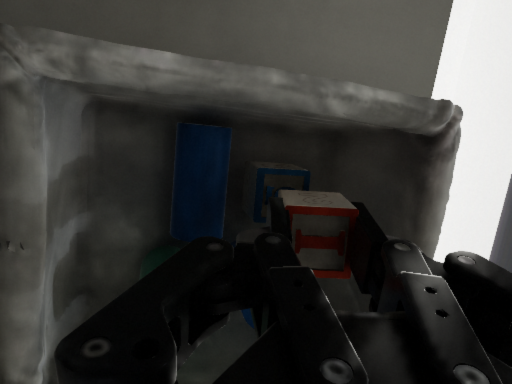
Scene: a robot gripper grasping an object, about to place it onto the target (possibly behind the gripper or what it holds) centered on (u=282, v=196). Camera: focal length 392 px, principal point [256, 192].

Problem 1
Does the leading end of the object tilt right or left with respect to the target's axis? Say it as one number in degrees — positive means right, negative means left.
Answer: 12.2

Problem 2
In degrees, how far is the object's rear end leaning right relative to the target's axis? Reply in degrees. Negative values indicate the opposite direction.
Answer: -12.2

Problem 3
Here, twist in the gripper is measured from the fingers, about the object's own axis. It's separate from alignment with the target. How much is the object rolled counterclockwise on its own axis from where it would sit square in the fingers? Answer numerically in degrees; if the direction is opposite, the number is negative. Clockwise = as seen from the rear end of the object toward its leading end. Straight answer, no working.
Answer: 0.4

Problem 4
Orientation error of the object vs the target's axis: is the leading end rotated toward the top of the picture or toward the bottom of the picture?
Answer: up

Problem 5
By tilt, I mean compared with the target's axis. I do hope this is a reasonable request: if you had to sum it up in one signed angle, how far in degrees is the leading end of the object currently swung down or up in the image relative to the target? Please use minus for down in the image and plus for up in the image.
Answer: +1.9°

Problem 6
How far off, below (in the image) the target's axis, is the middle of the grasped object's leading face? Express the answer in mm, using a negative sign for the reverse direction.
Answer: 6.9

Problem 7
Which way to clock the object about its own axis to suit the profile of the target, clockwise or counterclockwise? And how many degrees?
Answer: 1.7 degrees clockwise

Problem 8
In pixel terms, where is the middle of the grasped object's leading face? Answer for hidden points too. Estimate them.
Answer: [306, 221]

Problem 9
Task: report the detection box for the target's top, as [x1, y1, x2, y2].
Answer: [252, 167, 311, 224]

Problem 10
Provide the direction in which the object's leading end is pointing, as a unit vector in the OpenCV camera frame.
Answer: [-0.03, -0.22, 0.97]

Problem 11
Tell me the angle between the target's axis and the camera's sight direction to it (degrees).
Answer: 21.1

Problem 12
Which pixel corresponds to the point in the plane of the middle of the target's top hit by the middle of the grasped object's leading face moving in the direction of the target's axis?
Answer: [288, 208]
